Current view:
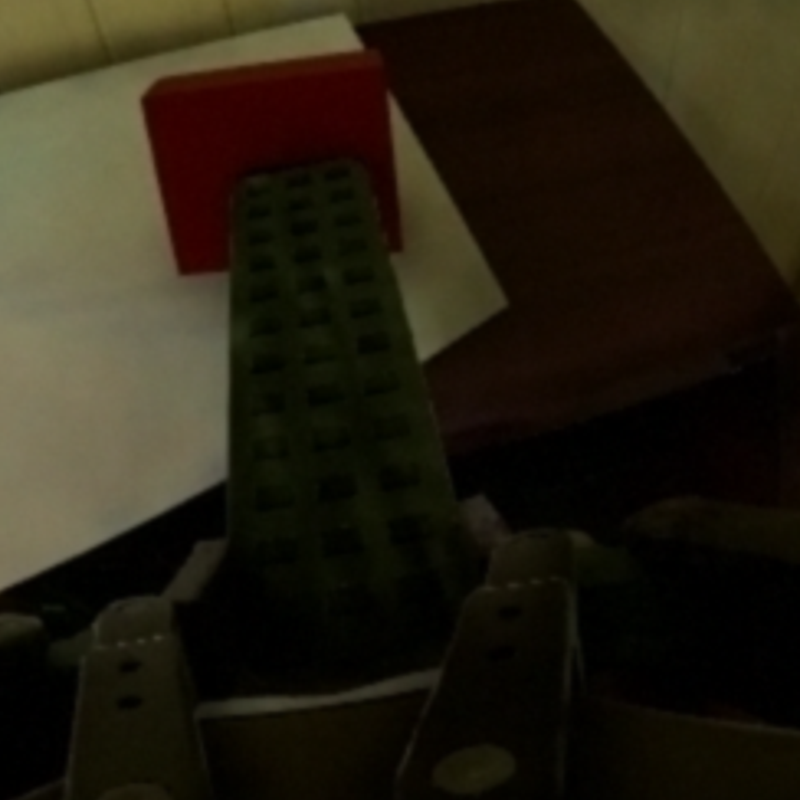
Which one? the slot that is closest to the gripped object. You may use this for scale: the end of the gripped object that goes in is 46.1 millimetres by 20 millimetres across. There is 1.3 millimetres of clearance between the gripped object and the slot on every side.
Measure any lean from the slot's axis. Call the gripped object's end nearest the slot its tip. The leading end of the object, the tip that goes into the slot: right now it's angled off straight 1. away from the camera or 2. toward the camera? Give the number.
2
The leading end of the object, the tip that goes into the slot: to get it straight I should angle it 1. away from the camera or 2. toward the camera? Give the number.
1
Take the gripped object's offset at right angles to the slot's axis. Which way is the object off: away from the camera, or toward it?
toward
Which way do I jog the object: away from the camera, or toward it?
away
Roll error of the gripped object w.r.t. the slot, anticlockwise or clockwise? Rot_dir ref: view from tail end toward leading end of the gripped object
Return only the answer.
anticlockwise
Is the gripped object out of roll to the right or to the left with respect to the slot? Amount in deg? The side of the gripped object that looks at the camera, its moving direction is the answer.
left, 3°
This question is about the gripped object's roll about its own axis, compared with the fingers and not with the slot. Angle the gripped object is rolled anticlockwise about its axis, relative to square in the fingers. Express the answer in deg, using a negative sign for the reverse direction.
-1
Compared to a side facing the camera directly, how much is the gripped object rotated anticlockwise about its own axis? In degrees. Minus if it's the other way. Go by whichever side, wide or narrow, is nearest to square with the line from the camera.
5
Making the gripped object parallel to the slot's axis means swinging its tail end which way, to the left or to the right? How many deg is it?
left, 6°
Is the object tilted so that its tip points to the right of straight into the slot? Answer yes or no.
no
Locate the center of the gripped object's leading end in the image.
(300, 187)
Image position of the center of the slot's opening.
(305, 191)
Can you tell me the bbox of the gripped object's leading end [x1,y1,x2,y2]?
[241, 157, 358, 215]
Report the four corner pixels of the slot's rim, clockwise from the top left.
(234, 170), (368, 154), (374, 211), (244, 226)
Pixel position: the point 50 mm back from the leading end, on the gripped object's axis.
(312, 280)
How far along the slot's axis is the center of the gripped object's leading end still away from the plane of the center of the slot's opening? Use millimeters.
Unclear at this size: about 0 to 28 mm. A closer look would help.
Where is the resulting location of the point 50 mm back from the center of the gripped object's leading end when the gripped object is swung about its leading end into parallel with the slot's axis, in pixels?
(296, 252)
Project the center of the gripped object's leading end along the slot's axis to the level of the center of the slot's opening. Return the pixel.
(301, 174)
